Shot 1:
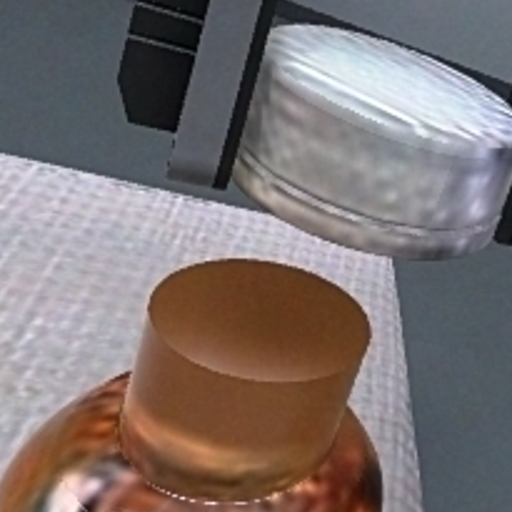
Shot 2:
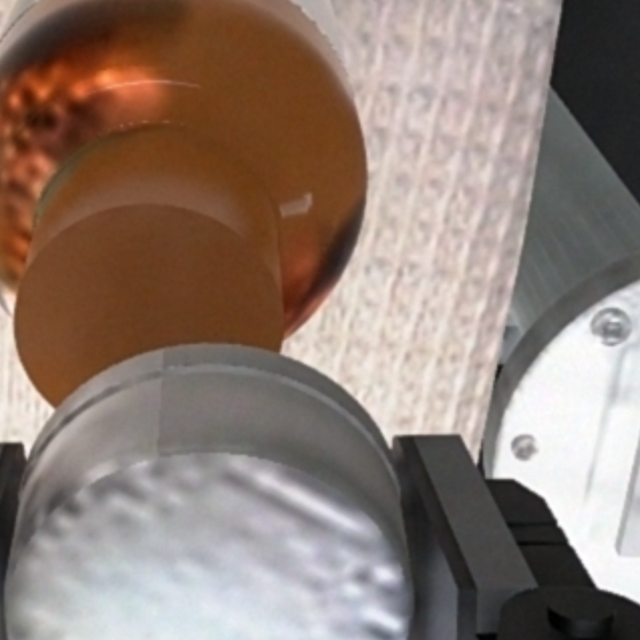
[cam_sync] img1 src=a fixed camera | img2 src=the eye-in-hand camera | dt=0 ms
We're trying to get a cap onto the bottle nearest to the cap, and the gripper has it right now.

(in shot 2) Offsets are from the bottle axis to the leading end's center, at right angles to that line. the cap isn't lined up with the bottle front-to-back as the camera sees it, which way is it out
back, away from the camera
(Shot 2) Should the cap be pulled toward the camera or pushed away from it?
pulled
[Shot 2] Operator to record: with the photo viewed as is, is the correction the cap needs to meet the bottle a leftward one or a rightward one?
Leftward
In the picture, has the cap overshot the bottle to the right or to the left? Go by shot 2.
It has overshot to the right.
